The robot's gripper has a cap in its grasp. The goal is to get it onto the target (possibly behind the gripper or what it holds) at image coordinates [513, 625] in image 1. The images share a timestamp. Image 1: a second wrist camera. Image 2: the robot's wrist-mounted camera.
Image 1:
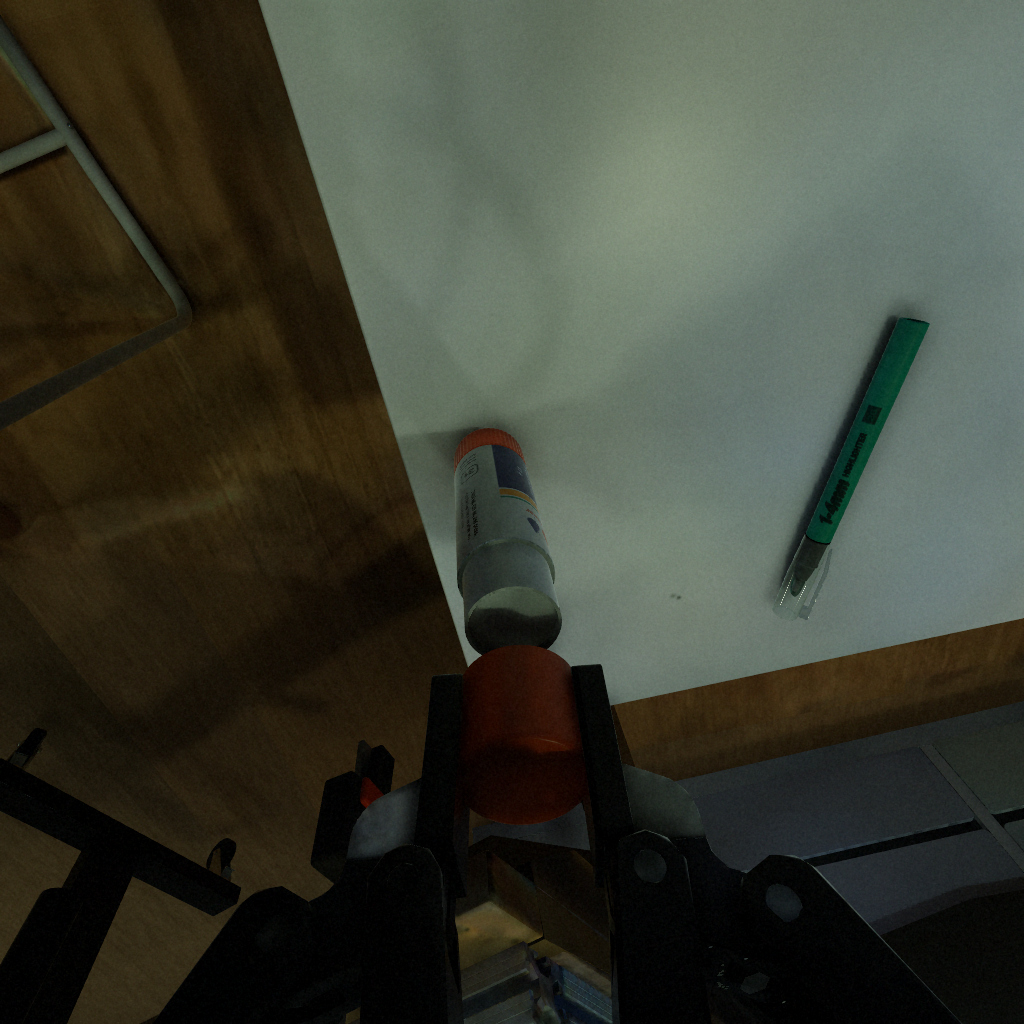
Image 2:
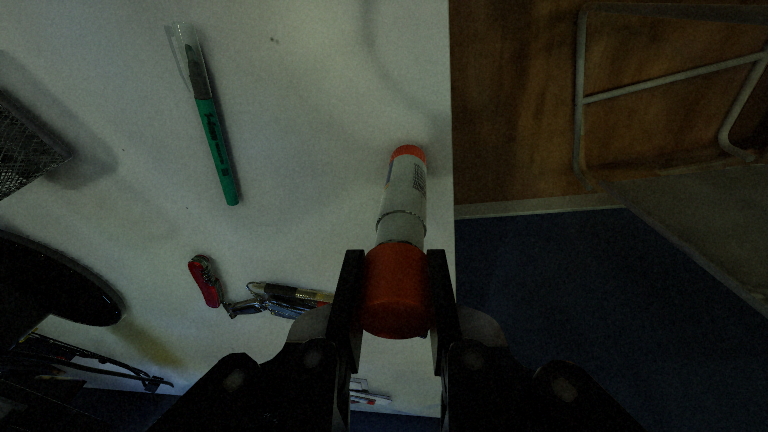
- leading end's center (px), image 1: (518, 689)
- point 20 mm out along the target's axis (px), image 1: (522, 687)
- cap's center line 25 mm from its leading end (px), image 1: (524, 783)
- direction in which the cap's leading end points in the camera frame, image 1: [-0.03, -0.47, 0.88]
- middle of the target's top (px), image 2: (397, 257)
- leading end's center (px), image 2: (396, 264)
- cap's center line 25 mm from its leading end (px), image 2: (394, 322)
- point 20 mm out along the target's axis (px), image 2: (393, 293)
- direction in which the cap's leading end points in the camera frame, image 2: [0.06, -0.65, 0.76]
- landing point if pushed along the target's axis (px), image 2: (398, 244)
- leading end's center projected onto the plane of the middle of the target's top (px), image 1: (513, 652)
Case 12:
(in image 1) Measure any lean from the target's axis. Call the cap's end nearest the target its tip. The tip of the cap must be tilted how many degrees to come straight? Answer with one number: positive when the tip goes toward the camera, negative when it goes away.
+2°
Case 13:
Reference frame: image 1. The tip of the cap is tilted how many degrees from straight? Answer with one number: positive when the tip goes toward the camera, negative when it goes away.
-2°
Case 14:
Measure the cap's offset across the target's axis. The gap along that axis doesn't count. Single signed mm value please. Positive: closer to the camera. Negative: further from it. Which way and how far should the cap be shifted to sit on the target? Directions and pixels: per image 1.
8.8
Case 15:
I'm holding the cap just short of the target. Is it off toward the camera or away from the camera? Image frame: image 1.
It's off away from the camera.
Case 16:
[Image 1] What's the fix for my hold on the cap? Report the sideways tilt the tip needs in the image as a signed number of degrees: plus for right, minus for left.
-3°
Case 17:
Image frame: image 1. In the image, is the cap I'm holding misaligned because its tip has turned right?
Yes
